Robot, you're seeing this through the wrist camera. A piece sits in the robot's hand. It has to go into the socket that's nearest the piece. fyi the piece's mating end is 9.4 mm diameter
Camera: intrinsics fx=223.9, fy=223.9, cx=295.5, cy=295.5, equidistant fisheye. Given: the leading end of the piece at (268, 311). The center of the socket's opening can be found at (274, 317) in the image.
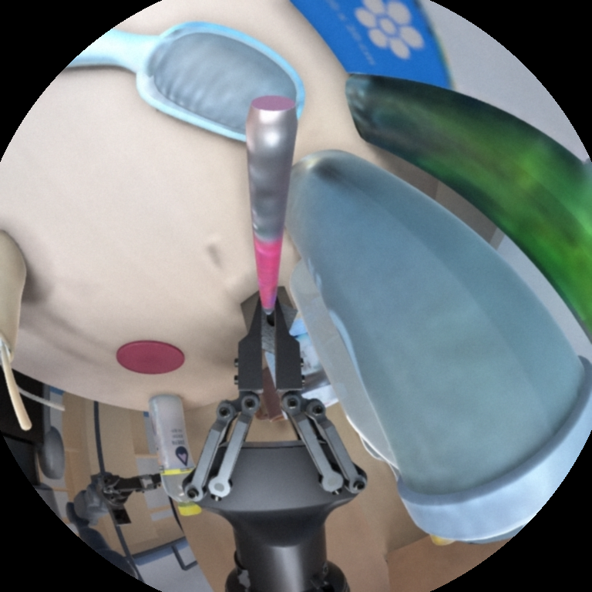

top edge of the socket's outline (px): (274, 307)
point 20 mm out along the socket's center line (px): (274, 315)
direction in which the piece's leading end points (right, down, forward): [-0.11, 0.30, 0.95]
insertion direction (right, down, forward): [-0.10, 0.14, 0.99]
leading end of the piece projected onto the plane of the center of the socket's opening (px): (268, 312)
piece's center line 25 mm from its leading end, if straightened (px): (267, 309)
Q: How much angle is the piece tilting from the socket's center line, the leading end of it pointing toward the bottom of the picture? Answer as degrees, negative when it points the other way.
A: 9
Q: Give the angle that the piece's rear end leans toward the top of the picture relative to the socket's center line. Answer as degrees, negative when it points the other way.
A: 9
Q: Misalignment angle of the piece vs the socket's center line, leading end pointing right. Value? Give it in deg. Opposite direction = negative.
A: -1
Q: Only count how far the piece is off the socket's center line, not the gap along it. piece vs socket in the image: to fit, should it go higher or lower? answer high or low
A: low
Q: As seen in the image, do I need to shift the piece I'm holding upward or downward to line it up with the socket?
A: downward
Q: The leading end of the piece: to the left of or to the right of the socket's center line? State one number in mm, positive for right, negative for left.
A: -4.9
